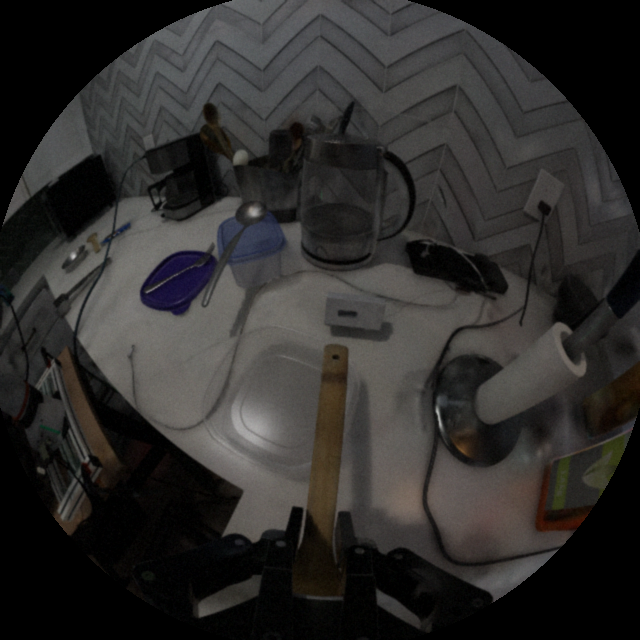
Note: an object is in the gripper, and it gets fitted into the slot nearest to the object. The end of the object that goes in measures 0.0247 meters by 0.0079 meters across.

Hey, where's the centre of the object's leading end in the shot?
x=336, y=346
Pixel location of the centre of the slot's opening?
x=347, y=314
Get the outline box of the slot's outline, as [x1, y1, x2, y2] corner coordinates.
[337, 309, 357, 318]
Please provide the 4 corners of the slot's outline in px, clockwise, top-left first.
x=338, y=309, x=357, y=312, x=356, y=318, x=337, y=316
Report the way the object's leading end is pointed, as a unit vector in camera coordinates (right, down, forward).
[0.11, -0.64, 0.76]
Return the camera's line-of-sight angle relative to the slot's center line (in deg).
26 deg
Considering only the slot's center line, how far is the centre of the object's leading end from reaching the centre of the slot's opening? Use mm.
Can't tell exactly from this far: probably 72 to 104 mm. A closer look would help.
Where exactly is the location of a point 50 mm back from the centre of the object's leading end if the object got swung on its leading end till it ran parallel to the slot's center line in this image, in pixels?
x=333, y=378
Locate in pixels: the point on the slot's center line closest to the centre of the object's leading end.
x=347, y=348
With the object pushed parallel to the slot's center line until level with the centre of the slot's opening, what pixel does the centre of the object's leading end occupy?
x=339, y=312
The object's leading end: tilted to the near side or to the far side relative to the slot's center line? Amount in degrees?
near side, 12 deg
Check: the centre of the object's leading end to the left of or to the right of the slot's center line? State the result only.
left
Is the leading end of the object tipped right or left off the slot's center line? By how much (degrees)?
0 deg
